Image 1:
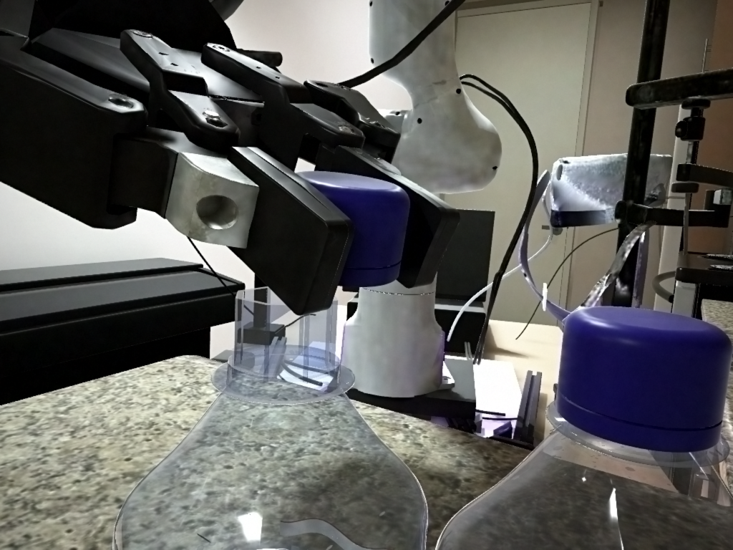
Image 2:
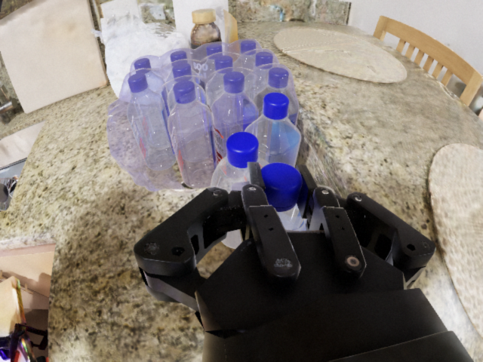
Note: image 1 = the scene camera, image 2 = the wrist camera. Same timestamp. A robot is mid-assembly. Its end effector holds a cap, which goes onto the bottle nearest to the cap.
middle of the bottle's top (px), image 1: [287, 295]
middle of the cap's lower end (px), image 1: [337, 266]
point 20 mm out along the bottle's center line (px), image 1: [290, 206]
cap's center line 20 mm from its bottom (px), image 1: [348, 182]
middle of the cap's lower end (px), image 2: [276, 196]
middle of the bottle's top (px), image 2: [292, 205]
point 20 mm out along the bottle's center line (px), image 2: [297, 188]
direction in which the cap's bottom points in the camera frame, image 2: [-0.05, 0.74, 0.67]
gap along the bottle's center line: 6.3 mm
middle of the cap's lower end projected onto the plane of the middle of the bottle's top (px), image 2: [275, 201]
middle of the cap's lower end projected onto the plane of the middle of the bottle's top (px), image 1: [336, 292]
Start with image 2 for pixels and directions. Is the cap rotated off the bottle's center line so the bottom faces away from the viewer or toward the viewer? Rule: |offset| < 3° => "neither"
toward
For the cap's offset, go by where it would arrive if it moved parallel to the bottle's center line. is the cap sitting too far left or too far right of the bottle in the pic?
too far left
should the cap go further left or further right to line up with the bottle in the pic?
further right
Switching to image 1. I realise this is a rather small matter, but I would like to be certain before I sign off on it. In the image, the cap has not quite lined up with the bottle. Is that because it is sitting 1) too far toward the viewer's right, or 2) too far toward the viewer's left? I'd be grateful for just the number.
1
